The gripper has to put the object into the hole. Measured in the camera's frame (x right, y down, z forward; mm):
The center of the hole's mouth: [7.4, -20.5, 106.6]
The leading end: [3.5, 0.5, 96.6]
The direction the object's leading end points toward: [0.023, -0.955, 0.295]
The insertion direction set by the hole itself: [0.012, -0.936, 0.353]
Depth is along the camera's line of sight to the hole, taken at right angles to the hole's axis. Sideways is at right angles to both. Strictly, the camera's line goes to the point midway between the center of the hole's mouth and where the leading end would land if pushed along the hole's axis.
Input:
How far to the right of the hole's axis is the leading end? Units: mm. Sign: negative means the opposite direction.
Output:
-3.5
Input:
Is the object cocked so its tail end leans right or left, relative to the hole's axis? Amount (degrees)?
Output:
left, 1°
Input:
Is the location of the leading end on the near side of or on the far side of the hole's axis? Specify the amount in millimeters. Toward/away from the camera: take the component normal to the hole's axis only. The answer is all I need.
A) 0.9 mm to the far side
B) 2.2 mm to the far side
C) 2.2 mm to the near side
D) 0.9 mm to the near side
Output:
C
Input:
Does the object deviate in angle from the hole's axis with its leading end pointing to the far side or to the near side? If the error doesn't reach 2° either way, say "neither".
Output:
near side
